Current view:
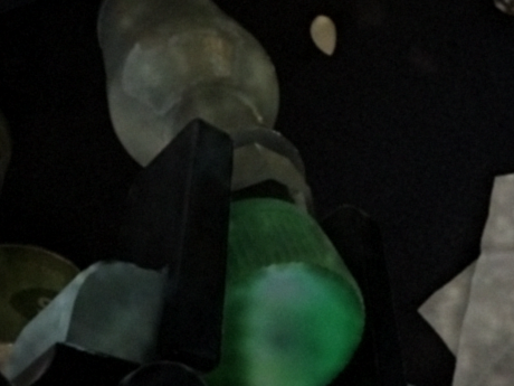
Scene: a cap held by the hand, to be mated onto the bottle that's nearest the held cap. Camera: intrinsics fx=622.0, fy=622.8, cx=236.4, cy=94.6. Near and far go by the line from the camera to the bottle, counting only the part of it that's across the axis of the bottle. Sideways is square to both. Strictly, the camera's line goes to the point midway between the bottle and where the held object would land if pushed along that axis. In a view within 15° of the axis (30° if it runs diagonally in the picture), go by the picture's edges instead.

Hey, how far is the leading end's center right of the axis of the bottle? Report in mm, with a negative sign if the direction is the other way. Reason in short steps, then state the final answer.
Leading end at (248,270), bottle at (262,224)
Gap along the axis ≈ 13.6 mm
Pushed straight on, it lands at (228,225)
Its miss has a component of 30.9 px left
Scale that way ≈ 5.64 px/mm
Offset = 30.9 / 5.64 = 5.5 mm
=> -5.5

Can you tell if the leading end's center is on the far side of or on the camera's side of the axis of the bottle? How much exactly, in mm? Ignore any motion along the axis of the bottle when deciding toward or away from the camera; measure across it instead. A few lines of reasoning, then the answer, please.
Leading end at (248,270), bottle at (262,224)
Gap along the axis ≈ 13.6 mm
Pushed straight on, it lands at (228,225)
Its miss has a component of 14.3 px towards the camera
Scale that way ≈ 4.72 px/mm
Offset = 14.3 / 4.72 = 3.0 mm
=> Camera's side, 3.0 mm

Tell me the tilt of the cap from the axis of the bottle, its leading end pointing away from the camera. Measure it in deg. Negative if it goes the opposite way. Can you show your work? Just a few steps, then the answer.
If it were straight, the cap would be seen about 38° from end-on
It's seen about 40° from end-on
Its tail end leans 40 - 38 = 2° away from the camera, so its leading end points towards the camera
=> -2

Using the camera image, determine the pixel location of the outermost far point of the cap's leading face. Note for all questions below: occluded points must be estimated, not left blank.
(277,327)

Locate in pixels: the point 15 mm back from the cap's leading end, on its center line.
(277,338)

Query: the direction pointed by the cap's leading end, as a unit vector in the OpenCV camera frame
[-0.24, -0.35, 0.91]

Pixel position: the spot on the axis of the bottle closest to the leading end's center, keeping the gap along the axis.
(286,268)
